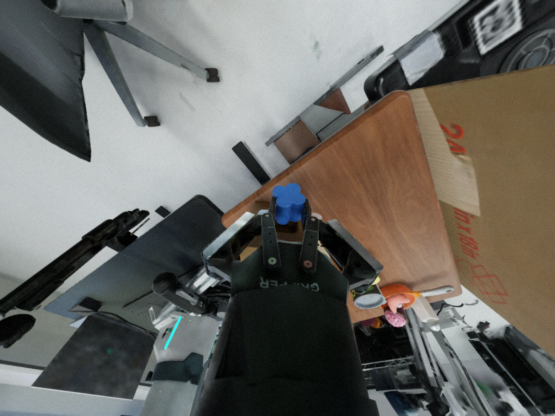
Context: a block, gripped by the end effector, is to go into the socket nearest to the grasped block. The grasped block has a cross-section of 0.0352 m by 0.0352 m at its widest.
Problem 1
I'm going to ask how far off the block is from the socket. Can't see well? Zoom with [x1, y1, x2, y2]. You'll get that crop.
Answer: [250, 160, 350, 260]
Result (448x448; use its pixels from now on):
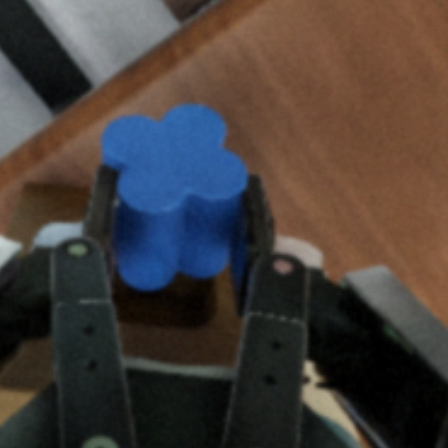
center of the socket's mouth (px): (155, 283)
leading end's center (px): (165, 237)
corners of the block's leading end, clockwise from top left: (97, 205), (200, 184), (237, 271), (126, 297)
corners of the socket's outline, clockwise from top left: (100, 241), (214, 251), (218, 331), (87, 319)
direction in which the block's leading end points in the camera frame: [-0.01, 0.59, 0.81]
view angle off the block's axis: 35 deg
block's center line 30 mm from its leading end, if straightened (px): (173, 154)
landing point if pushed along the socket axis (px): (160, 284)
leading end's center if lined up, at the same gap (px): (159, 236)

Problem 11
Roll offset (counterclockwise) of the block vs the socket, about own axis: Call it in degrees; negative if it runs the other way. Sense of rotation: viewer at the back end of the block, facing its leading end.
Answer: 20

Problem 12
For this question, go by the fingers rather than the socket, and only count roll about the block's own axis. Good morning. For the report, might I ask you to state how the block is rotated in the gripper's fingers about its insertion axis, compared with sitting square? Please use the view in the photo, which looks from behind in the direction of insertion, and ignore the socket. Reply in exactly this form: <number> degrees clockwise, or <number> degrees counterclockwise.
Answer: 20 degrees counterclockwise

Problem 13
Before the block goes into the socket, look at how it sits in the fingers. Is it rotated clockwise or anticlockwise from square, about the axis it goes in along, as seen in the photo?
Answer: It's rotated anticlockwise from square.

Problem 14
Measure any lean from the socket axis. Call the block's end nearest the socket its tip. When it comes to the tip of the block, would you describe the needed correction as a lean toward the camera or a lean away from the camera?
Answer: Toward

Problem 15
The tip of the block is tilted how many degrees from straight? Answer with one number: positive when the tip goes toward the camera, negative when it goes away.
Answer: -19°
